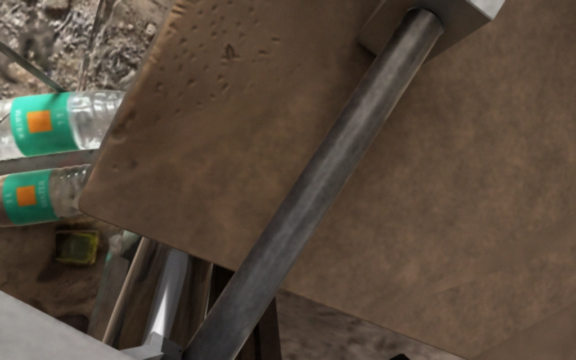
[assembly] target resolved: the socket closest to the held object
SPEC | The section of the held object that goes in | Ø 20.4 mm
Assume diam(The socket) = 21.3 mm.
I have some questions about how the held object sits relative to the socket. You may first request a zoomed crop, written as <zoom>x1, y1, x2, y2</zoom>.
<zoom>330, 0, 510, 180</zoom>
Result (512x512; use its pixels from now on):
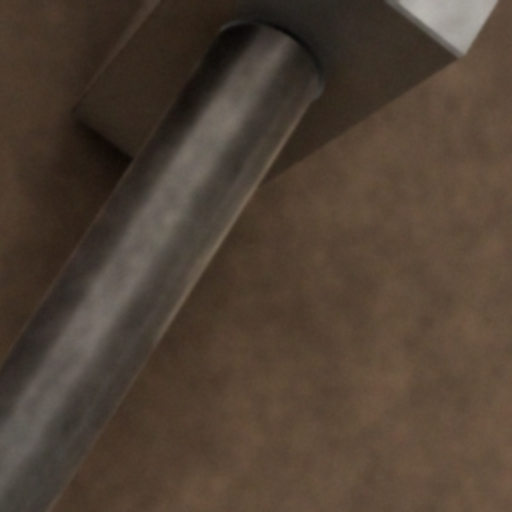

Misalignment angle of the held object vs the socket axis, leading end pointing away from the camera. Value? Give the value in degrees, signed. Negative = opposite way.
1

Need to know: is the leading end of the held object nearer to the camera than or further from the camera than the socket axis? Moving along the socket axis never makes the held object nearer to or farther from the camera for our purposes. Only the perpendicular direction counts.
nearer

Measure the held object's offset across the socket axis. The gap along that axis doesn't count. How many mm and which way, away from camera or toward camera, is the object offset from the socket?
3.7 mm toward the camera.

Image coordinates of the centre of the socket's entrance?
[267, 64]

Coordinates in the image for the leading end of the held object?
[264, 66]

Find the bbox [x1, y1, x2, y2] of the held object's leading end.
[211, 21, 320, 109]

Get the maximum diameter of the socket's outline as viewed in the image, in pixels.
120

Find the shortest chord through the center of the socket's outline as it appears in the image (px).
76

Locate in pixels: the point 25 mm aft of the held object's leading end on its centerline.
[191, 179]

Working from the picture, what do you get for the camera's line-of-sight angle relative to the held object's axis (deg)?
54

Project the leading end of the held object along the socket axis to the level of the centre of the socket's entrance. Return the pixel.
[273, 52]

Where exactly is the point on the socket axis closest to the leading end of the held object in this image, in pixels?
[258, 78]
